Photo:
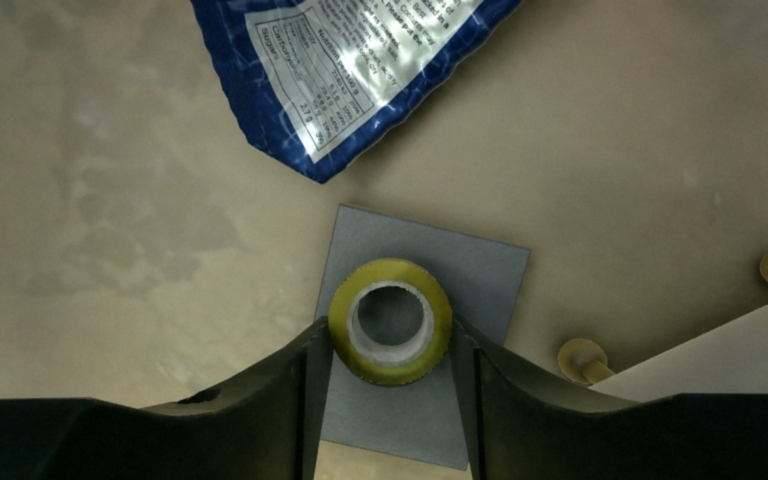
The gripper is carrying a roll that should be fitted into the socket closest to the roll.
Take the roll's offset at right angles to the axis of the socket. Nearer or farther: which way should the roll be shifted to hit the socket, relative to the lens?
Farther
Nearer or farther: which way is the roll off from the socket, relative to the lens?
Nearer
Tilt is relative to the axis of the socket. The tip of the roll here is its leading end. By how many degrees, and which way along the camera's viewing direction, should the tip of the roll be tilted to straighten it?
6° toward the camera
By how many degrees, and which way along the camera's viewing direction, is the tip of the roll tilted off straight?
6° away from the camera
